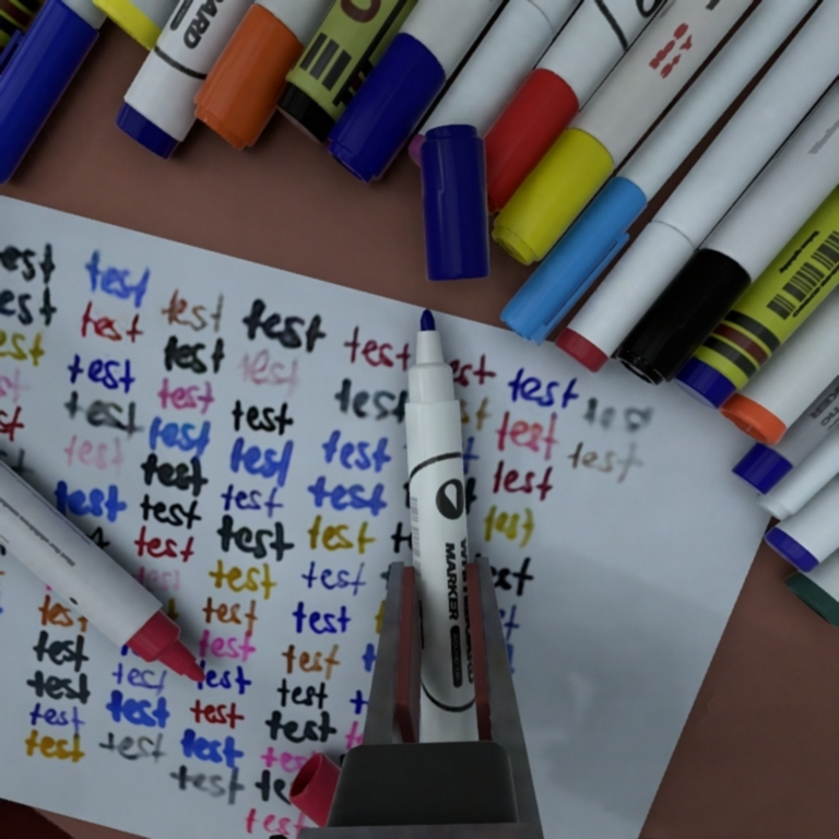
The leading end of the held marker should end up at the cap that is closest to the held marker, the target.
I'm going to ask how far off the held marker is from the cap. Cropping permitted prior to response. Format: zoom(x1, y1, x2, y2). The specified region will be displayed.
zoom(320, 240, 480, 400)
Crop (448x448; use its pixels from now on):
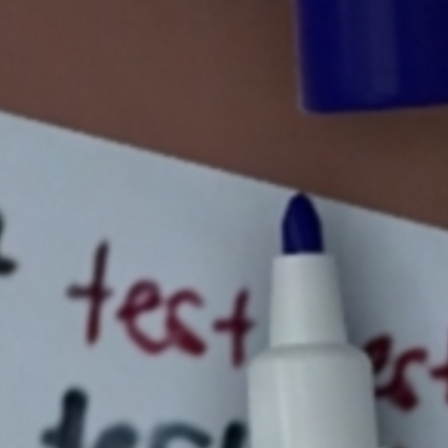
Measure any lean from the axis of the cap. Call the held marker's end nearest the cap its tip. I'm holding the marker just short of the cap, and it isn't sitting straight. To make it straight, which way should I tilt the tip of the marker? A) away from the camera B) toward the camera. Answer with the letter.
B
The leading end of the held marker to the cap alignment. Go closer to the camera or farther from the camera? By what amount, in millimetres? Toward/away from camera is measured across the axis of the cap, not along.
Unclear from this view: probably between 31.0 mm closer and 1.0 mm closer. I'd look again from closer, or from another side.
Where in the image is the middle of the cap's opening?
[388, 107]
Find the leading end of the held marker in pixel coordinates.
[299, 191]
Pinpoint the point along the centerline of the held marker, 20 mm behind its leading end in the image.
[310, 386]
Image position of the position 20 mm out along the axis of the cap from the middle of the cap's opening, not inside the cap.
[398, 322]
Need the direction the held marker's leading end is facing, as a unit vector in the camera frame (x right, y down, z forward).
[-0.06, -1.00, -0.03]
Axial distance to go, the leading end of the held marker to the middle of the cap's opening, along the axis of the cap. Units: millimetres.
8.0 mm
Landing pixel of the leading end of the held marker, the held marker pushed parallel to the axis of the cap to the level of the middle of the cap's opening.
[294, 110]
